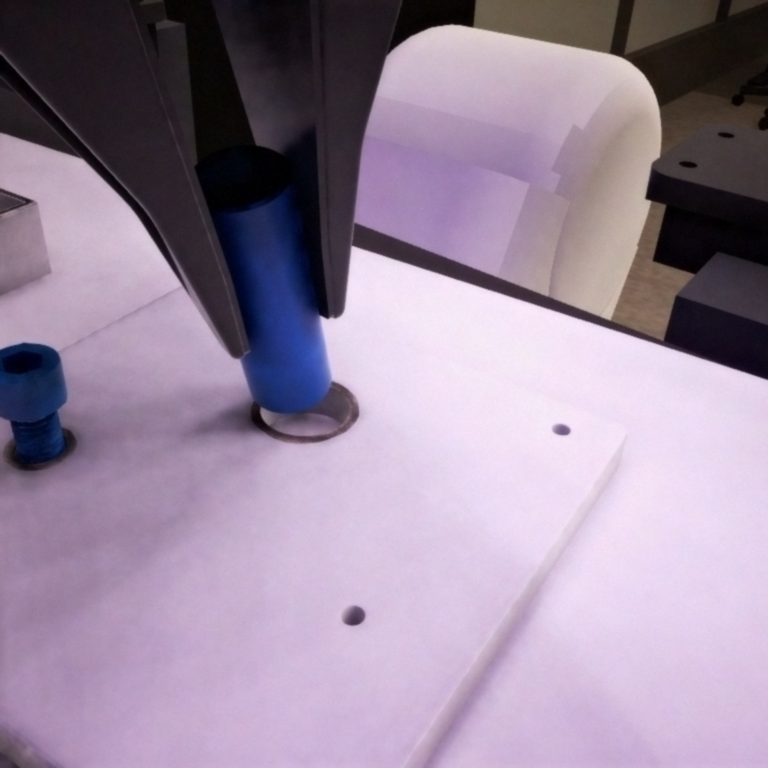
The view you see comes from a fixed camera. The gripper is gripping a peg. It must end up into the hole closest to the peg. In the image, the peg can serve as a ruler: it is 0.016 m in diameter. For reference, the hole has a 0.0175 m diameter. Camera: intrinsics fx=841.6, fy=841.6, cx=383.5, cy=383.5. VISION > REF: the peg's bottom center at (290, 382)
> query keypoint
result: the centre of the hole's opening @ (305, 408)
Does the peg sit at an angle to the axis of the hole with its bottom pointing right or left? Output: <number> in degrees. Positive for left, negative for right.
-8
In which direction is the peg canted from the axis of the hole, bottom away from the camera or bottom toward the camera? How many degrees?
16° away
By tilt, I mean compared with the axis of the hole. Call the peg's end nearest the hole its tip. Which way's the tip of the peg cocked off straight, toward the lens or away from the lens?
Away
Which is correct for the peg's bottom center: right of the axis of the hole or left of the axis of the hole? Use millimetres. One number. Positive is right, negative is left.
-2.7
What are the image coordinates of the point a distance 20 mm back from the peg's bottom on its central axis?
(272, 310)
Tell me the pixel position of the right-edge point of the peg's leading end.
(332, 377)
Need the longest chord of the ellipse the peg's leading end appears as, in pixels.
83
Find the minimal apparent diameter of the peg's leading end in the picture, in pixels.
63
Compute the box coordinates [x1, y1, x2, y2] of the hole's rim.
[260, 382, 349, 435]
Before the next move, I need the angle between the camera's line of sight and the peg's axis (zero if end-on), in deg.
40
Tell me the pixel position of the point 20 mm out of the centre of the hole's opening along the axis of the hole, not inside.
(304, 321)
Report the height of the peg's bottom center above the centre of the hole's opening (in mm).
6.4
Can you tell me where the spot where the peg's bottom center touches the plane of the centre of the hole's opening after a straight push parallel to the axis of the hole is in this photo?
(291, 408)
